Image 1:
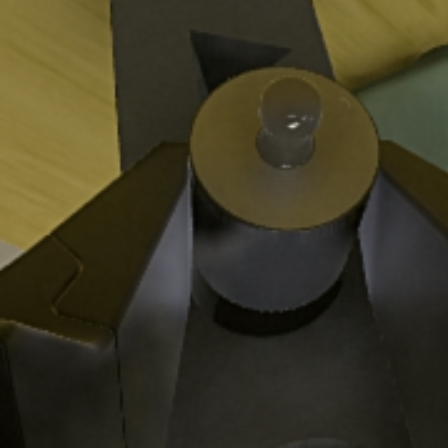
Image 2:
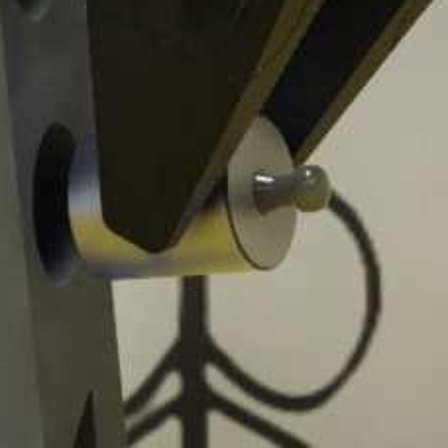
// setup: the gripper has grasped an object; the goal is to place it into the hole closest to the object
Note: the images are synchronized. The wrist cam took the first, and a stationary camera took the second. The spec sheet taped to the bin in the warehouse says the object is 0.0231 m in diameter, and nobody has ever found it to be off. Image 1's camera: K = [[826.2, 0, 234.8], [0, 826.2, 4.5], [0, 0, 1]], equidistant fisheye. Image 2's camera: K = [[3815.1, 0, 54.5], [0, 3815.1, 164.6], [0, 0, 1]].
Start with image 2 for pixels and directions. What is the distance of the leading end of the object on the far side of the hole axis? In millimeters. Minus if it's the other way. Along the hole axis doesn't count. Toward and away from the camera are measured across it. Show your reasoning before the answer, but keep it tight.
Image 2: leading end at (104, 204), hole at (59, 204)
Image 1: leading end at (270, 237), hole at (266, 262)
Let g be the gap along the axis, d the offset away from image 2's camera, and s the offset downward in image 2
s ≈ 0.2 mm
In image 2 it looks 6.8 mm out along the axis: 0.95 g + 0.32 d = 6.8
In image 1 it looks 1.5 mm across the axis (right is positive): -0.95 d + 0.32 s = 1.5
Solving: g = 7.7 mm, d = -1.5 mm
=> -1.5

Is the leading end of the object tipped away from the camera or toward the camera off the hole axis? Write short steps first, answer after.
If it were straight, the object would be seen about 72° from end-on
It's seen about 61° from end-on
Its rear end leans 72 - 61 = 11° toward the camera, so its leading end points away from the camera
=> away

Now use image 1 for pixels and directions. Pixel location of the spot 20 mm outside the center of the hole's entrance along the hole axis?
(246, 196)

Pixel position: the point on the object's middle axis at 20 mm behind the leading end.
(280, 171)

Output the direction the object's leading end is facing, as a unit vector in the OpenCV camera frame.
[-0.03, 0.65, 0.76]

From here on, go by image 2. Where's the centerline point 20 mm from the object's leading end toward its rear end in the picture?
(221, 195)

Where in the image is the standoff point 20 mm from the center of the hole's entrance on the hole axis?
(185, 201)

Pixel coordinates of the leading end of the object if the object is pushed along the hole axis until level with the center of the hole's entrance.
(56, 205)

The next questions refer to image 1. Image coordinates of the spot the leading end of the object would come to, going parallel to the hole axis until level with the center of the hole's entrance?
(276, 261)

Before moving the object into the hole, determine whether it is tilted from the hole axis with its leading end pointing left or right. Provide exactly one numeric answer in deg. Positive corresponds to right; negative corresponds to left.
-10

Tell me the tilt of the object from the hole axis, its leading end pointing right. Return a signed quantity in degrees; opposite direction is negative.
-10
